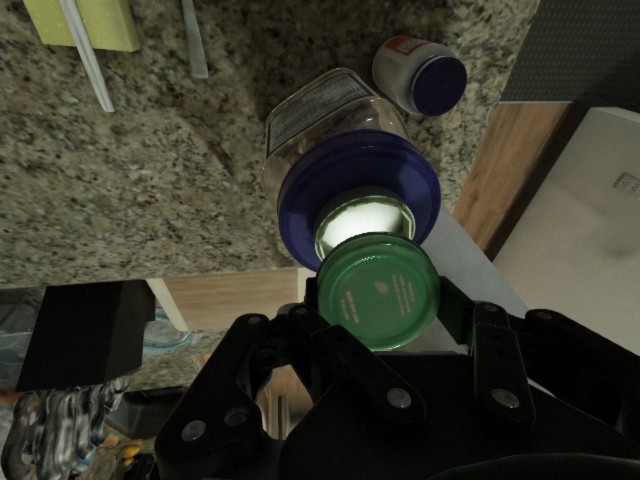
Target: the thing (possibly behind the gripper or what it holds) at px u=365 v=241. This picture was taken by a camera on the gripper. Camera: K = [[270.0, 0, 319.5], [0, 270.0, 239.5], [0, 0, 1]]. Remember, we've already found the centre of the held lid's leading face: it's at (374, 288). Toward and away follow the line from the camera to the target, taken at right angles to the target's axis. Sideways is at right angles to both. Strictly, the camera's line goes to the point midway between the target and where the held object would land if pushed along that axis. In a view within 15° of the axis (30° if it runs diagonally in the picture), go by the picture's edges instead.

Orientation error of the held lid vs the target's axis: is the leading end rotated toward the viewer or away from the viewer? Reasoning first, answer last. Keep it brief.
Leading end at (374, 288)
10 mm back along its center line: (377, 297)
If it were straight, that would be at (379, 301)
The difference has a component of 3.9 px toward the viewer
At about 1.01 px/mm, that's 3.9 / 1.01 = 3.9 mm
Its rear end leans asin(3.9 / 10) = 23° that way, so its leading end points away from the viewer
Answer: away

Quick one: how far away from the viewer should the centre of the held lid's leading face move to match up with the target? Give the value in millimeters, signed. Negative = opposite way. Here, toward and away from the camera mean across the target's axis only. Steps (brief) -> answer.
Leading end at (374, 288), target at (365, 241)
Gap along the axis ≈ 31.1 mm
Pushed straight on, it lands at (361, 252)
Its miss has a component of 9.8 px away from the viewer
Scale that way ≈ 1.04 px/mm
Offset = 9.8 / 1.04 = 9.4 mm
Answer: -9.4
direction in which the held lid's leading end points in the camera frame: [0.00, -0.33, 0.94]
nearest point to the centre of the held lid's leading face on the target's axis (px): (379, 276)
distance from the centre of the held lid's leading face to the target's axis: 10.7 mm
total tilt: 23 degrees
